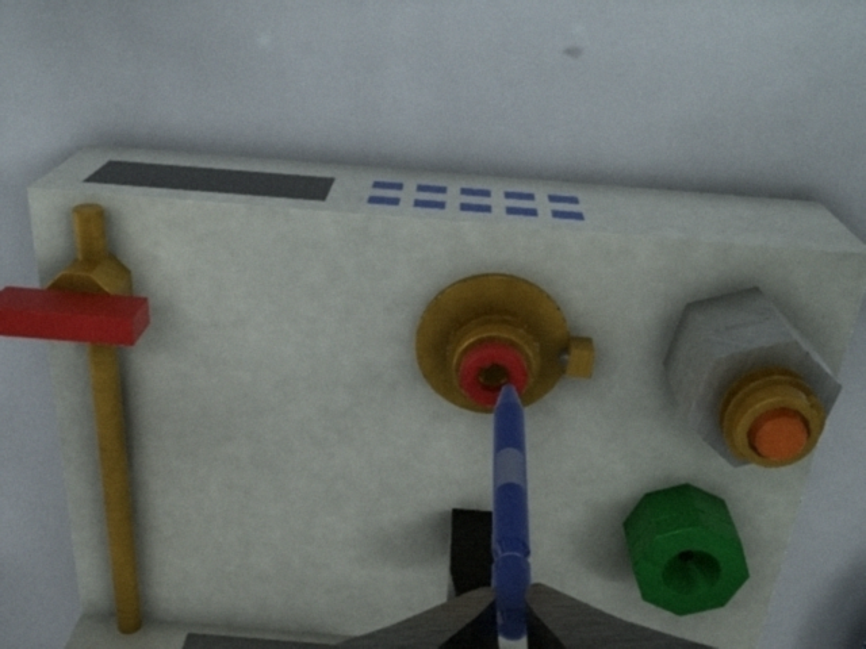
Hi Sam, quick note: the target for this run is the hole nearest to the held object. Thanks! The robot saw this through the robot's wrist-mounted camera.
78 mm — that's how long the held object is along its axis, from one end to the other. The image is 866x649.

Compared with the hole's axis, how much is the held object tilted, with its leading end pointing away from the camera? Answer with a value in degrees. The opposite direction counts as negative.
-4.9
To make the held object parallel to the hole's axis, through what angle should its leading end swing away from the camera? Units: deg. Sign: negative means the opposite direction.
+4.9
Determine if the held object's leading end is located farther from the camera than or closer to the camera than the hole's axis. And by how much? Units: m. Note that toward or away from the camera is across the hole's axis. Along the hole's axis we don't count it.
closer, 0.0018 m
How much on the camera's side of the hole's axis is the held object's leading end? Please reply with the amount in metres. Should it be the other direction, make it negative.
+0.0018
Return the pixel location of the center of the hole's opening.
[493, 380]
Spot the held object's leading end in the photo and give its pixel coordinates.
[508, 389]
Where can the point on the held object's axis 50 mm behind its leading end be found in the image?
[510, 525]
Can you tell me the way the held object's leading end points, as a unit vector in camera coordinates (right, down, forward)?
[0.06, -0.51, 0.86]
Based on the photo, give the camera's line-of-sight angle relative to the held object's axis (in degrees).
34.9°
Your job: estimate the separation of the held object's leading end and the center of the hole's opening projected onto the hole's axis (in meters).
0.0083 m
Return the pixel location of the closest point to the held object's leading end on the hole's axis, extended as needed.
[494, 396]
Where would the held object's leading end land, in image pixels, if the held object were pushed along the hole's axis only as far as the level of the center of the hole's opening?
[507, 373]
